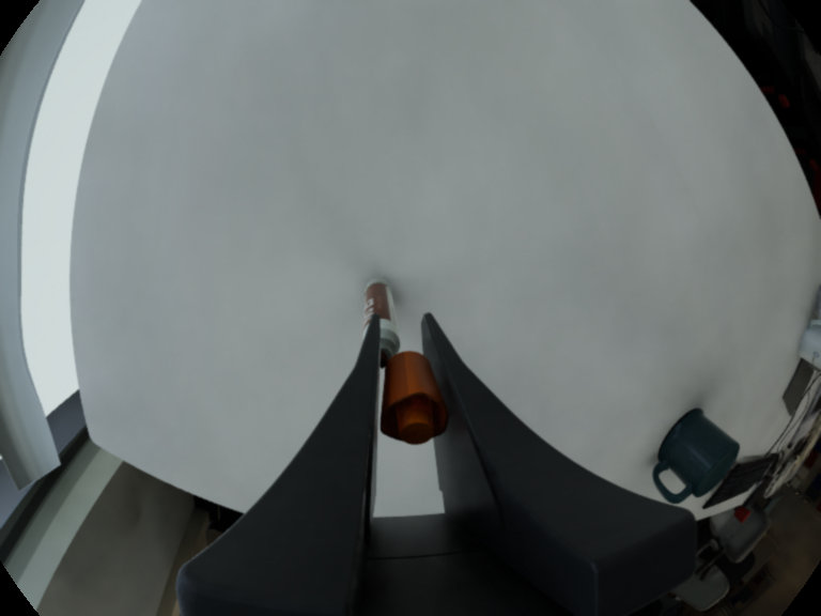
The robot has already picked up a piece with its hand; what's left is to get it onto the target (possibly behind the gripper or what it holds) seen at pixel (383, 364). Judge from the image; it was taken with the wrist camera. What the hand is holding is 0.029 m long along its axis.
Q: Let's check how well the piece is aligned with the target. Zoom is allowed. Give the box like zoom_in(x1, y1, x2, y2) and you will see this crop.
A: zoom_in(320, 290, 480, 450)
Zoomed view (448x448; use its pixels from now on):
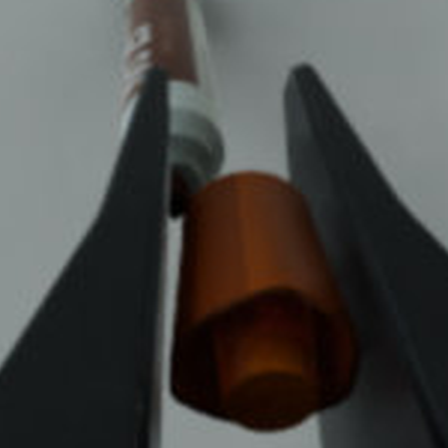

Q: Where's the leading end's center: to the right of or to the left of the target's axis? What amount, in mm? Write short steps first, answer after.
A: Leading end at (246, 223), target at (177, 207)
Gap along the axis ≈ 24.1 mm
Pushed straight on, it lands at (229, 140)
Its miss has a component of 60.9 px to the right
Scale that way ≈ 6.96 px/mm
Offset = 60.9 / 6.96 = 8.8 mm
Final answer: right, 8.8 mm

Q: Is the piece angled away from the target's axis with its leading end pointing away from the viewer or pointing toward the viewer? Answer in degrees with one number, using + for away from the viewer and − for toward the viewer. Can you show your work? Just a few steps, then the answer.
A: Leading end at (246, 223)
20 mm back along its center line: (262, 340)
If it were straight, that would be at (267, 319)
The difference has a component of 21.0 px away from the viewer
At about 7.95 px/mm, that's 21.0 / 7.95 = 2.6 mm
Its rear end leans asin(2.6 / 20) = 7° that way, so its leading end points toward the viewer
Final answer: -7

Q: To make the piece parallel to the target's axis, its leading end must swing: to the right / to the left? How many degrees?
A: left, 2 degrees

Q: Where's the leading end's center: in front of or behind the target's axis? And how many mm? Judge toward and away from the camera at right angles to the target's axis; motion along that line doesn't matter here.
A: in front, 9.5 mm

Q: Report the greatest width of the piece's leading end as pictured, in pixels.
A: 129 px

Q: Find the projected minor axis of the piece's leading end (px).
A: 102 px

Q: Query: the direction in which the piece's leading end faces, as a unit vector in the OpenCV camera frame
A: [-0.09, -0.44, 0.89]

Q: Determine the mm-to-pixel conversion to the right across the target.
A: 6.9

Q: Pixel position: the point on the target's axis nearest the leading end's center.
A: (184, 299)
